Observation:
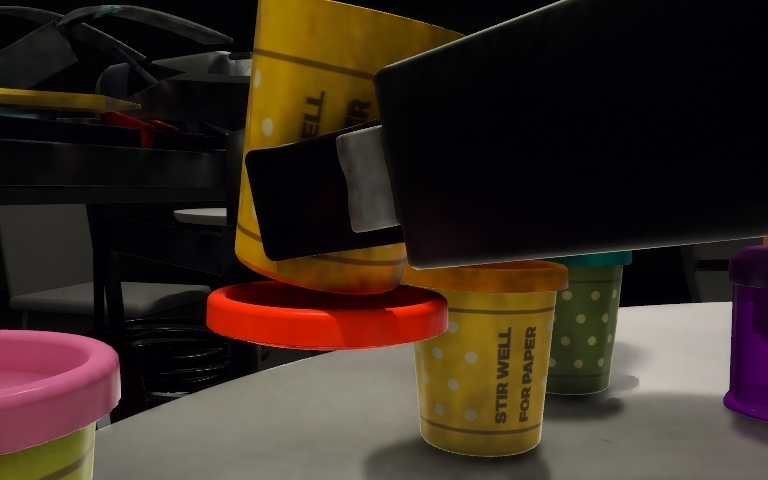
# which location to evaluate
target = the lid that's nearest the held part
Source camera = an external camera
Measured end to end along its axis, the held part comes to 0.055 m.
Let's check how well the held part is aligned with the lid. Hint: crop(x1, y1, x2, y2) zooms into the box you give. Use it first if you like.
crop(90, 0, 520, 430)
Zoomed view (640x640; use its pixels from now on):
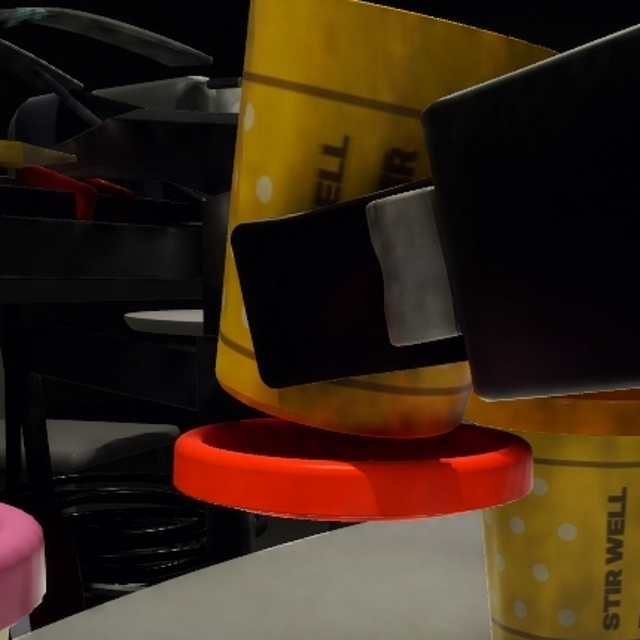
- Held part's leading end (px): x=338, y=401
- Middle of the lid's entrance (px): x=356, y=438
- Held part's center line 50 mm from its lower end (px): x=408, y=64
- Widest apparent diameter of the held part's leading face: 250 px
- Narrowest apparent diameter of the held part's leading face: 62 px
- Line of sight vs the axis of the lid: 82°
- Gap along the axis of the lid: 4.5 mm
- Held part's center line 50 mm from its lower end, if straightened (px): x=340, y=61
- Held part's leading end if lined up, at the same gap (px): x=356, y=406
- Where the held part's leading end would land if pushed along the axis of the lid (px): x=337, y=432

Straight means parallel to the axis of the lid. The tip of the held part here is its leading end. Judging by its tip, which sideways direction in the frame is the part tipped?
Left

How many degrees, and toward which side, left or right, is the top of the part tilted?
11 degrees, right

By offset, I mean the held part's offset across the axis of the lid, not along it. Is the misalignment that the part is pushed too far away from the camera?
Yes

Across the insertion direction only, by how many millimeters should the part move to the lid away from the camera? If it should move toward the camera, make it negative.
-6.4 mm

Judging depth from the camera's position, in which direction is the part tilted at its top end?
Toward the camera's position

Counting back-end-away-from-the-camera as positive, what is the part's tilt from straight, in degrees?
-8 degrees
